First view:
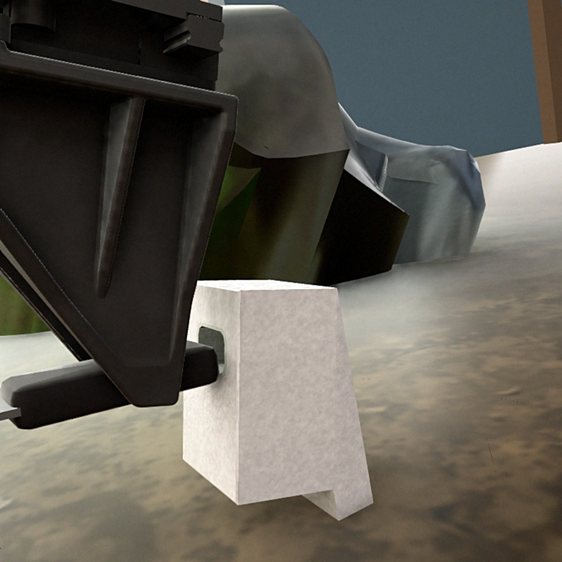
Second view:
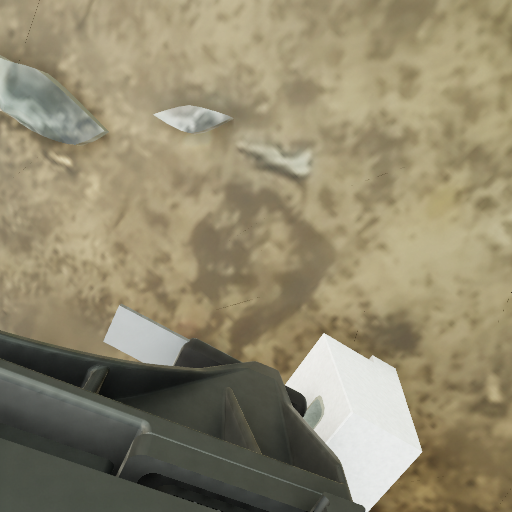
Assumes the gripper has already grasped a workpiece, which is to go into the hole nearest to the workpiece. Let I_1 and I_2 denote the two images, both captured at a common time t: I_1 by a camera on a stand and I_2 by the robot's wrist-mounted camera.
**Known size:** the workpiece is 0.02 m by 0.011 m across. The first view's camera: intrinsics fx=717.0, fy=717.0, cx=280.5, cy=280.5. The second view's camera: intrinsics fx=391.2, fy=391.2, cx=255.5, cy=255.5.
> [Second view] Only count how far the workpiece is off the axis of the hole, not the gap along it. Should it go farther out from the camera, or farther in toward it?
Farther in toward the camera, 3.2 mm.

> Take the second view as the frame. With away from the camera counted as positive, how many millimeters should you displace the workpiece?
-3.2 mm

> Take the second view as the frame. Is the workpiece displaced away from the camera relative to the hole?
Yes

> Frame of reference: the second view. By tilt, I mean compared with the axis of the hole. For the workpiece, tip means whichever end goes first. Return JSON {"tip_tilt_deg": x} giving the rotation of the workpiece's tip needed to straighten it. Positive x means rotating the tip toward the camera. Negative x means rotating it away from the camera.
{"tip_tilt_deg": -9}
